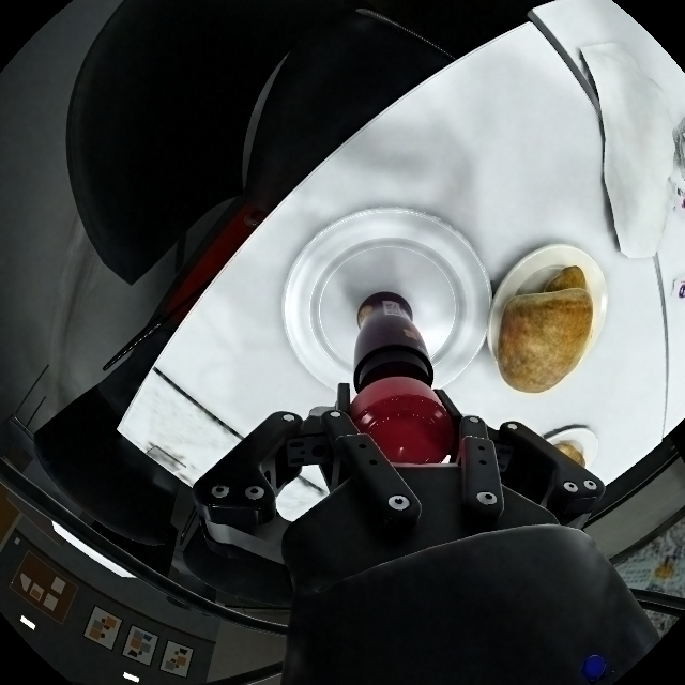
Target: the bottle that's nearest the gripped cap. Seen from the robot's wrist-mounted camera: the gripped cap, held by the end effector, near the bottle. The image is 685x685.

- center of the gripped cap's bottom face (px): [394, 420]
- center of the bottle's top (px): [395, 391]
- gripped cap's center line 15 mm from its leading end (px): [399, 436]
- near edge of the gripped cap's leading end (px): [388, 376]
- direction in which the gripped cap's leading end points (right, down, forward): [0.02, -0.27, 0.96]
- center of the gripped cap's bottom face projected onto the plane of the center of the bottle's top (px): [391, 392]
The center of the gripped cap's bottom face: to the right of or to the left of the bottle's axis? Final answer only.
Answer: left
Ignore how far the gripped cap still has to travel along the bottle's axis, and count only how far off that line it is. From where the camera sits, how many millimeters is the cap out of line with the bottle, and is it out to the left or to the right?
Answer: 2.1 mm, to the left
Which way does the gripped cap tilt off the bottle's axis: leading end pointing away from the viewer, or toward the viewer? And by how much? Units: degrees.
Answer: 12 degrees away
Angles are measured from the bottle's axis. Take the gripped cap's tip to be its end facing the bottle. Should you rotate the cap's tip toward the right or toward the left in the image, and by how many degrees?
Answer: Toward the right, 5°
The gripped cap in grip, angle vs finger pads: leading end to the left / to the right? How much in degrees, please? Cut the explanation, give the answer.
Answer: 0 degrees
